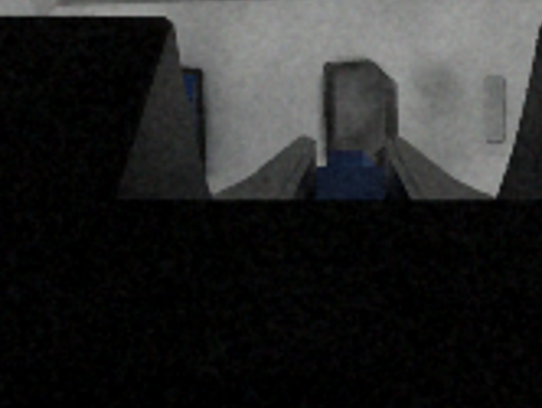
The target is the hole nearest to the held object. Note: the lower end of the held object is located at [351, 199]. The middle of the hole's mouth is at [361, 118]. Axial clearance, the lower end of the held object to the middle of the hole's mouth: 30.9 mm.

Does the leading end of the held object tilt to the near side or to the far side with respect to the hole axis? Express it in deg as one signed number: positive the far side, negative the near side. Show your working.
If it were straight, the held object would be seen about 28° from end-on
It's seen about 27° from end-on
Its tail end leans 28 - 27 = 1° to the near side, so its leading end points to the far side
Final answer: 1
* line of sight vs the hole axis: 24°
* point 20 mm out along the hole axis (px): [365, 167]
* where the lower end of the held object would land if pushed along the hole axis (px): [347, 118]
